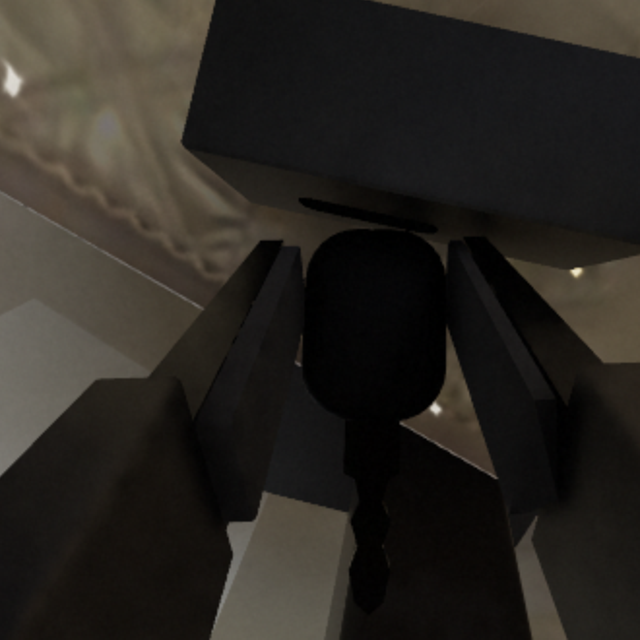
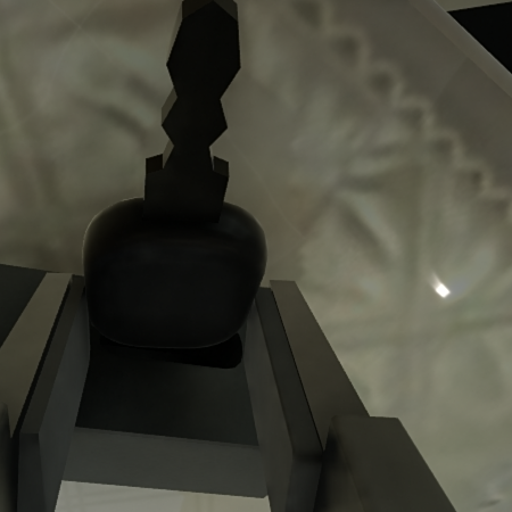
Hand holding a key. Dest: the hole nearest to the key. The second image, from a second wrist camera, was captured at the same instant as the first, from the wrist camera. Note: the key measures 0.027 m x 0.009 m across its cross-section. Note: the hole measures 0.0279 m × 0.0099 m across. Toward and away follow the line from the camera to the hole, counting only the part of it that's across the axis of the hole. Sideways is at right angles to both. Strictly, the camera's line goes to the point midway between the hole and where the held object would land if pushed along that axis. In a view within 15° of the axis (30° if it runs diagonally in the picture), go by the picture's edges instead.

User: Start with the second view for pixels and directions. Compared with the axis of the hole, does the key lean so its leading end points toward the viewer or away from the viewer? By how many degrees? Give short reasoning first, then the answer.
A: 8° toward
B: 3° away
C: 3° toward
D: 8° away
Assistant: If it were straight, the key would be seen about 34° from end-on
It's seen about 26° from end-on
Its back end leans 34 - 26 = 8° toward the viewer, so its leading end points away from the viewer
Final answer: D

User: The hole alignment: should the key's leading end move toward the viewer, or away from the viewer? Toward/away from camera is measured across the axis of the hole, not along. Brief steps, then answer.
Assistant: The second view: leading end at (163, 331), hole at (172, 339)
The first view: leading end at (377, 231), hole at (368, 216)
Let g be the gap along the axis, d the offset away from the second view's camera, and s the offset to the right in the second view
s ≈ -2.1 mm
In the second view it looks 0.4 mm out along the axis: 0.55 g + 0.83 d + 0.01 s = 0.4
In the first view it looks 2.3 mm out along the axis: 0.98 g + 0.2 d - 0.07 s = 2.3
Solving: g = 2.4 mm, d = -1.1 mm
Final answer: Away

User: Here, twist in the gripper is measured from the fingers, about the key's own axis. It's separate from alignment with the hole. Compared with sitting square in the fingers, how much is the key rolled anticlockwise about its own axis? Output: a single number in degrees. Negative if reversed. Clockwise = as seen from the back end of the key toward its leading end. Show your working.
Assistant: Across its leading end, its midline runs from (115, 329) to (210, 333)
Square in the fingers, that would run from (115, 328) to (210, 334)
So it's rolled about 1° anticlockwise
Final answer: 1

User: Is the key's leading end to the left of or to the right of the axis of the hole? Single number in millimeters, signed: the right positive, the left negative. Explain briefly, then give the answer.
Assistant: Leading end at (163, 331), hole at (172, 339)
Gap along the axis ≈ 2.5 mm
Pushed straight in, it lands at (159, 338)
Its miss has a component of 11.1 px to the left
Scale that way ≈ 5.35 px/mm
Offset = 11.1 / 5.35 = 2.1 mm
Final answer: -2.1

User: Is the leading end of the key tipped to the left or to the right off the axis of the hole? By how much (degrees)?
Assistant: 8° right

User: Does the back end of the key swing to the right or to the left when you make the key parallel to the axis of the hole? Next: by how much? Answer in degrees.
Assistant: 8° right
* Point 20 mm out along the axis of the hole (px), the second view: (204, 278)
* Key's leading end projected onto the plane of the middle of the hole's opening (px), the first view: (380, 218)
